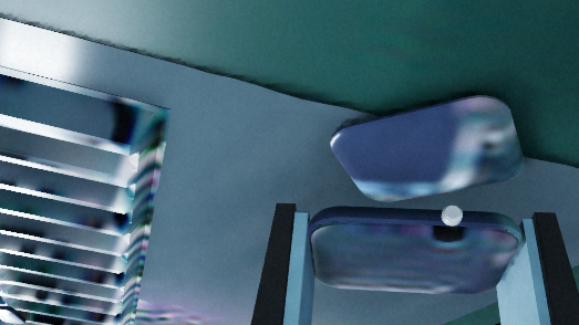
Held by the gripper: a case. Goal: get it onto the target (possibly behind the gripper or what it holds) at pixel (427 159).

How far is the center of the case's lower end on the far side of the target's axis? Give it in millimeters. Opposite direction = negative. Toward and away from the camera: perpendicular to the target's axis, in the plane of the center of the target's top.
-8
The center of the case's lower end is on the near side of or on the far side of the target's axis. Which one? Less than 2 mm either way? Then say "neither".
near side
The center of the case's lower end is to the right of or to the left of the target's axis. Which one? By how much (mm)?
left, 6 mm
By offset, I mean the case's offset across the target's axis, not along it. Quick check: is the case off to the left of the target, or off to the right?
It's off to the left.
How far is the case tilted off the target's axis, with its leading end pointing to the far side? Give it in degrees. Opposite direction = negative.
-1
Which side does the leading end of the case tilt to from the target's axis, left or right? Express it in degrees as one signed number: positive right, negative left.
1
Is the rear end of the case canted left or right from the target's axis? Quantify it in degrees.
left, 1 degree
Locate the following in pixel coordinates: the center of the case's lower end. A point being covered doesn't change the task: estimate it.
[408, 239]
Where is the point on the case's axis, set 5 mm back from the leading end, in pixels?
[409, 259]
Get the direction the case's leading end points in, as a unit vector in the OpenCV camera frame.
[0.08, -0.82, 0.57]
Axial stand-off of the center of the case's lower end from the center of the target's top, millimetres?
28 mm
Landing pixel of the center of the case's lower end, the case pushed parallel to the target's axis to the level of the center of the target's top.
[405, 142]
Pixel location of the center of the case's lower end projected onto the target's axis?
[433, 254]
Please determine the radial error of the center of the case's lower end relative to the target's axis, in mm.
10 mm
